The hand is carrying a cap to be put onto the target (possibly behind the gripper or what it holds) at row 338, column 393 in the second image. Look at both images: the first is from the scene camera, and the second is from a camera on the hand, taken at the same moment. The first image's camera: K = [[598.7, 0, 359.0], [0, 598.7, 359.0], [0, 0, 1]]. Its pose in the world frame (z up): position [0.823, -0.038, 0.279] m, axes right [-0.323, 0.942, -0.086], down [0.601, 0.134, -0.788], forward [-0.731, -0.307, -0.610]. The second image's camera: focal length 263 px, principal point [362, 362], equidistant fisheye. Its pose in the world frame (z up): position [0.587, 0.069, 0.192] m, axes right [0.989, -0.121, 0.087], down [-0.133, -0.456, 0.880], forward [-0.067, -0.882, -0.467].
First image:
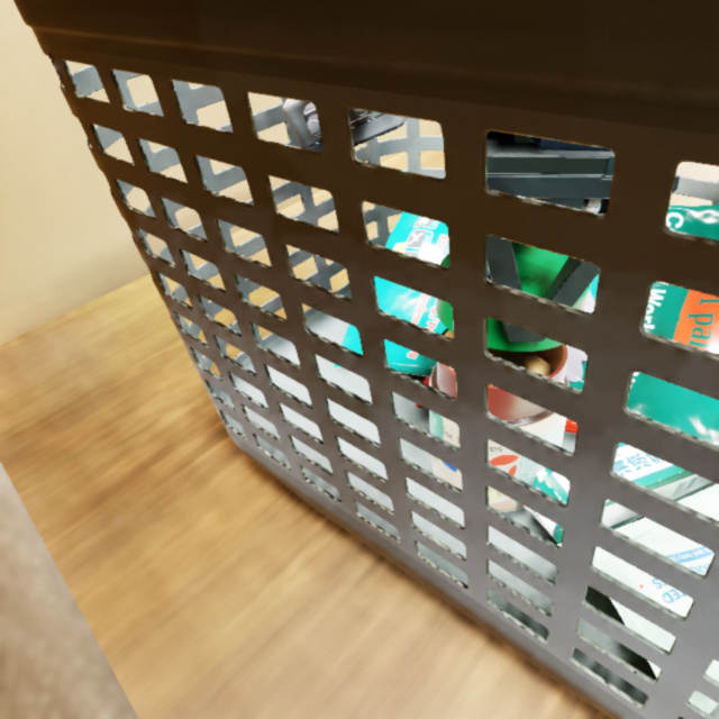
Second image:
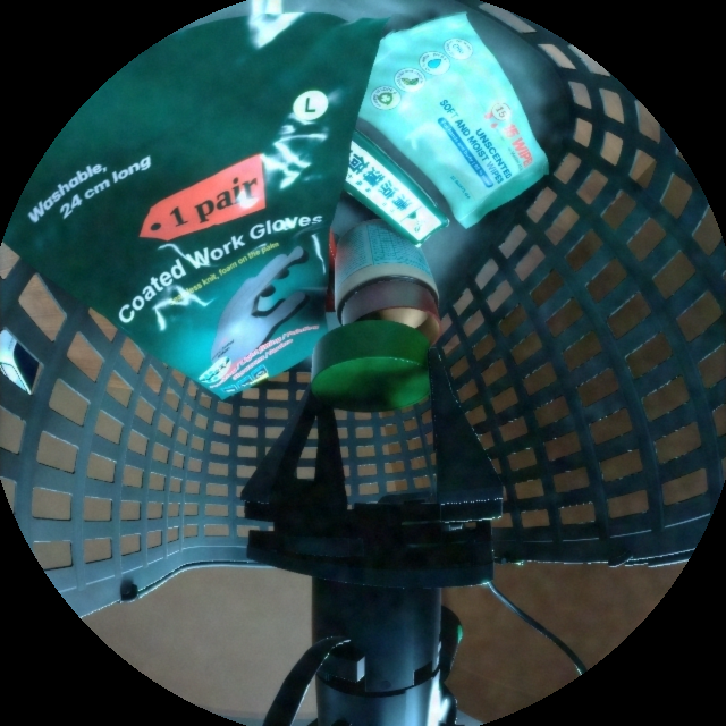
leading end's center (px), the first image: [507, 310]
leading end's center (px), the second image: [372, 358]
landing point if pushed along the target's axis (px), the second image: [370, 341]
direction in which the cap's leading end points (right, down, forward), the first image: [0.01, 0.81, 0.59]
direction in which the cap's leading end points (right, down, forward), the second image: [-0.03, -0.86, 0.52]
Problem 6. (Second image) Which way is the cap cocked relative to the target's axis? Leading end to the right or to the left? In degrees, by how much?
right, 3°
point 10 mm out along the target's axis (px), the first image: [502, 329]
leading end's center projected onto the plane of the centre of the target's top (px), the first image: [506, 330]
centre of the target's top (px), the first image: [500, 347]
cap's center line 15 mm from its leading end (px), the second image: [373, 381]
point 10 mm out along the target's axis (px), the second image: [396, 353]
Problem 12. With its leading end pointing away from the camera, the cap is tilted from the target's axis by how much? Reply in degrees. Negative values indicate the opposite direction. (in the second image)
4
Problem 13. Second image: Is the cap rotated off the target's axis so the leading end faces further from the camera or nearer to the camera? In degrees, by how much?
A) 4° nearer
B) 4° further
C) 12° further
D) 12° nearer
B
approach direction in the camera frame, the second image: [-0.09, -0.88, 0.47]
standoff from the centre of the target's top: 11.6 mm
